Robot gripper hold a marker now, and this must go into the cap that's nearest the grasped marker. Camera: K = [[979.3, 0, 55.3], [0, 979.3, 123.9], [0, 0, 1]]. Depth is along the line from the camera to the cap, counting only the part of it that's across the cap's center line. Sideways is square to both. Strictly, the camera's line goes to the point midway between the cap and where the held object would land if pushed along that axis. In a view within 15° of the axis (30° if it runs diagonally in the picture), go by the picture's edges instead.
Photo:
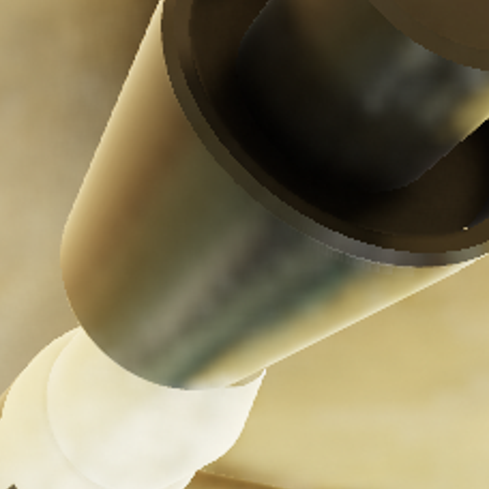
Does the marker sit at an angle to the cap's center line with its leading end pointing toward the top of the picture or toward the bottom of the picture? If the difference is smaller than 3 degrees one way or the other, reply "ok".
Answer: ok
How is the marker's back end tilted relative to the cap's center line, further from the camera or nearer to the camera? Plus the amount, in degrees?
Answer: 1 degree nearer
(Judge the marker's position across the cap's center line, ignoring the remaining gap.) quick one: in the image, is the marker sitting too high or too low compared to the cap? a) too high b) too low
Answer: b
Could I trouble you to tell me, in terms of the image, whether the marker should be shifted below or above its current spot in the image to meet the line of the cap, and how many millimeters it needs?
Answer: Above, 4.8 mm
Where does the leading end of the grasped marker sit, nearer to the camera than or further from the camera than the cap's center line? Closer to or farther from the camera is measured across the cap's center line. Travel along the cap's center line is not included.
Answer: Further
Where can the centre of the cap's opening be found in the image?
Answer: (173, 274)
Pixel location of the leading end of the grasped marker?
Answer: (220, 330)
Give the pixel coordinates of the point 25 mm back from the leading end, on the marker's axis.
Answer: (102, 426)
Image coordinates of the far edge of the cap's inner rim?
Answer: (240, 212)
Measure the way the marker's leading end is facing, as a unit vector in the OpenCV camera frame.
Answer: [0.29, -0.52, -0.80]
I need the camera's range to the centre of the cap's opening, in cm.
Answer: 6.4 cm
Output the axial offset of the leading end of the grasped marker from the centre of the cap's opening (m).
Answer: 0.0062
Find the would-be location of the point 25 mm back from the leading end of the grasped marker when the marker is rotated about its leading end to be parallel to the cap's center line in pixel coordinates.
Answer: (110, 426)
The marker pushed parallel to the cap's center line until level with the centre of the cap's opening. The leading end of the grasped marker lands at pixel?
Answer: (259, 297)
